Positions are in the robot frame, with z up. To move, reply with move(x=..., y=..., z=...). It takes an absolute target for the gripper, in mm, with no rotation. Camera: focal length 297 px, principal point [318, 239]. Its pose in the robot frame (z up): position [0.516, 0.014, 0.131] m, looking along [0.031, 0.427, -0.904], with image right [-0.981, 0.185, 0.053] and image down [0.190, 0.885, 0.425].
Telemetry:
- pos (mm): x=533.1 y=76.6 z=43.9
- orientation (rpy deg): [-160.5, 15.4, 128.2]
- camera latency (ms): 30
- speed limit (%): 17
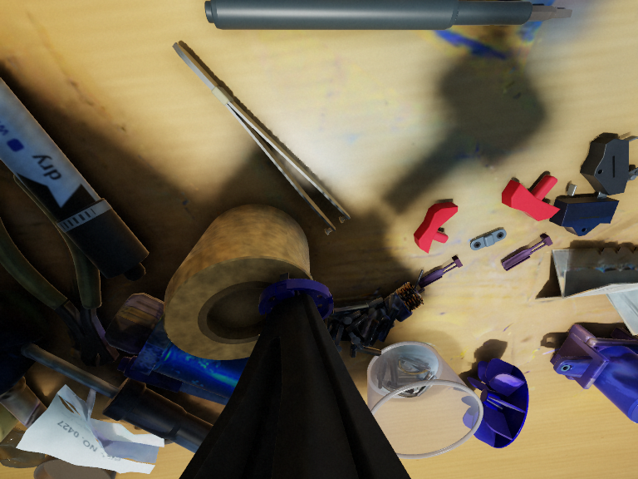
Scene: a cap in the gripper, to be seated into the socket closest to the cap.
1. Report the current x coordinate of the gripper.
533.1
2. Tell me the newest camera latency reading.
30 ms
